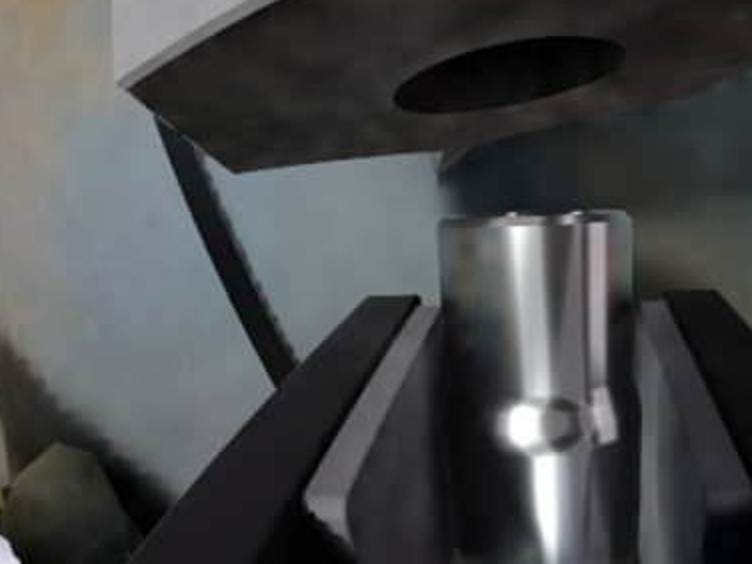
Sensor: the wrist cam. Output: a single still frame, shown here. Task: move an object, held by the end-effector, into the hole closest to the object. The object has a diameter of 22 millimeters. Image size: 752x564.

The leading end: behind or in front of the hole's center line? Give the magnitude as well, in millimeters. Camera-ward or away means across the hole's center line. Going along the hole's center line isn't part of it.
Behind, 0.8 mm

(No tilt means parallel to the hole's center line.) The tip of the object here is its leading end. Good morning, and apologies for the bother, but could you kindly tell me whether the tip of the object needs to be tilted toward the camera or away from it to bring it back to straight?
Away

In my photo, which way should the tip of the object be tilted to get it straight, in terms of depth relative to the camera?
Away from the camera

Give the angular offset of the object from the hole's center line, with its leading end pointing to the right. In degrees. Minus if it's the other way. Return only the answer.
9.6

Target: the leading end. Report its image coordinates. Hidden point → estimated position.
(533, 212)

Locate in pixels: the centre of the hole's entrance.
(510, 79)

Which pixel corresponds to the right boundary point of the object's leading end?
(629, 210)

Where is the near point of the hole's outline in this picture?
(503, 42)

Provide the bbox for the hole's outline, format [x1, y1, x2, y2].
[393, 36, 626, 114]

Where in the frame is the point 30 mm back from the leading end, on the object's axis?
(544, 481)

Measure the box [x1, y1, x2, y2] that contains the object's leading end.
[435, 209, 630, 218]

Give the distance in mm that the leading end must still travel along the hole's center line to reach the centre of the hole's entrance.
14.0 mm

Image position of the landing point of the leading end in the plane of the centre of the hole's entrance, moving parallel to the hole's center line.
(507, 82)
